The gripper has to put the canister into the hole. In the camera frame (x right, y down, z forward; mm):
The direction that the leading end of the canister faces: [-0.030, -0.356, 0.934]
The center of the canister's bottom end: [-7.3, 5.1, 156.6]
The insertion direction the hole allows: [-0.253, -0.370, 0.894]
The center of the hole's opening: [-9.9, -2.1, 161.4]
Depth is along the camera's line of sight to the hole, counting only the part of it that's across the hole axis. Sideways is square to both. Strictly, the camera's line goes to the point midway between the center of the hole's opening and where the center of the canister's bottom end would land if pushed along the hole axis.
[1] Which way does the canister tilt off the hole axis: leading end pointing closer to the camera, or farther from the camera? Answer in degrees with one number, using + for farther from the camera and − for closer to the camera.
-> 7
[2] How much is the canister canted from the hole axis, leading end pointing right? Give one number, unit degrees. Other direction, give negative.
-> 11
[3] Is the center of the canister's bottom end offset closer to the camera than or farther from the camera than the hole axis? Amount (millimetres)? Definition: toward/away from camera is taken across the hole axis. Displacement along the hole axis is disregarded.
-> Farther, 4.7 mm
